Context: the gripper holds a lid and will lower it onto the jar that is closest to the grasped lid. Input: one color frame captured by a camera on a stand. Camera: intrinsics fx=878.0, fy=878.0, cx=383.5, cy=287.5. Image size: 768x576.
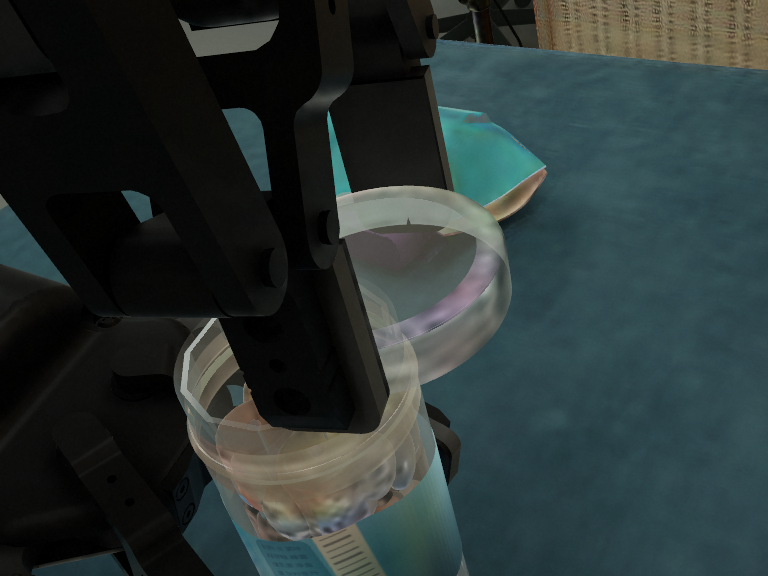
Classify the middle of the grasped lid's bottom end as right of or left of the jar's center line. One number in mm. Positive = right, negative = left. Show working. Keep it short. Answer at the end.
Bottom at [377, 301], jar at [284, 347]
Gap along the axis ≈ 11.7 mm
Pushed straight on, it lands at [389, 343]
Its miss has a component of 100.5 px right
Scale that way ≈ 4.59 px/mm
Offset = 100.5 / 4.59 = 21.9 mm
Answer: 21.9

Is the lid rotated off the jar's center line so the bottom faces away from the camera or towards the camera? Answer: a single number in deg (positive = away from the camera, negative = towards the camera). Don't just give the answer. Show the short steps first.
If it were straight, the lid would be seen about 53° from end-on
It's seen about 53° from end-on
Its back end leans 53 - 53 = 0°
Answer: 0

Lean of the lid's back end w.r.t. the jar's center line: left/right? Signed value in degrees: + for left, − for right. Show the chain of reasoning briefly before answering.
Bottom at [377, 301]
10 mm back along its center line: [366, 263]
If it were straight, that would be at [365, 263]
The difference has a component of 0.4 px right
At about 5.0 px/mm, that's 0.4 / 5.0 = 0.1 mm
Its back end leans asin(0.1 / 10) = 1° that way, so its bottom points left
Answer: -1

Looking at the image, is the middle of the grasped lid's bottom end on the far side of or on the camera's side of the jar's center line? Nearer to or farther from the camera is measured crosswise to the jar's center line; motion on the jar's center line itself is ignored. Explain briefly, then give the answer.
Bottom at [377, 301], jar at [284, 347]
Gap along the axis ≈ 11.7 mm
Pushed straight on, it lands at [389, 343]
Its miss has a component of 30.5 px towards the camera
Scale that way ≈ 2.9 px/mm
Offset = 30.5 / 2.9 = 10.5 mm
Answer: Camera's side
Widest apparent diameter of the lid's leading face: 270 px
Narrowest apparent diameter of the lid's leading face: 165 px
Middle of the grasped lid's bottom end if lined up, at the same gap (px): [268, 307]
